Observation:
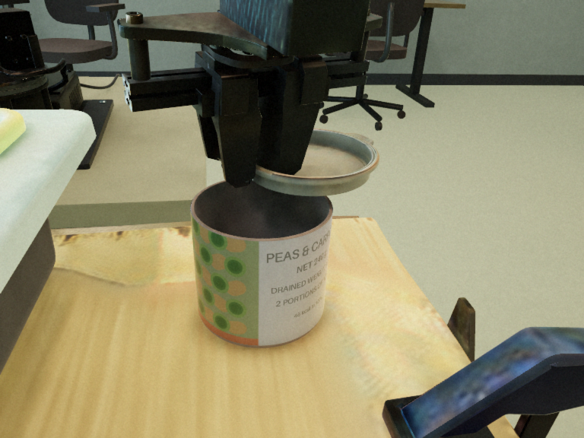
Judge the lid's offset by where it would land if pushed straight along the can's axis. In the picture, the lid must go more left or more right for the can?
More left

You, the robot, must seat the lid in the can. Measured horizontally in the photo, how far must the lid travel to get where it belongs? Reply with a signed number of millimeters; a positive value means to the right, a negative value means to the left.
-20.3 mm

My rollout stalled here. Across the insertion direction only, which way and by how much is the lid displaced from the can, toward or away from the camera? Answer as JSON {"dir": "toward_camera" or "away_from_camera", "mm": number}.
{"dir": "away_from_camera", "mm": 19.5}
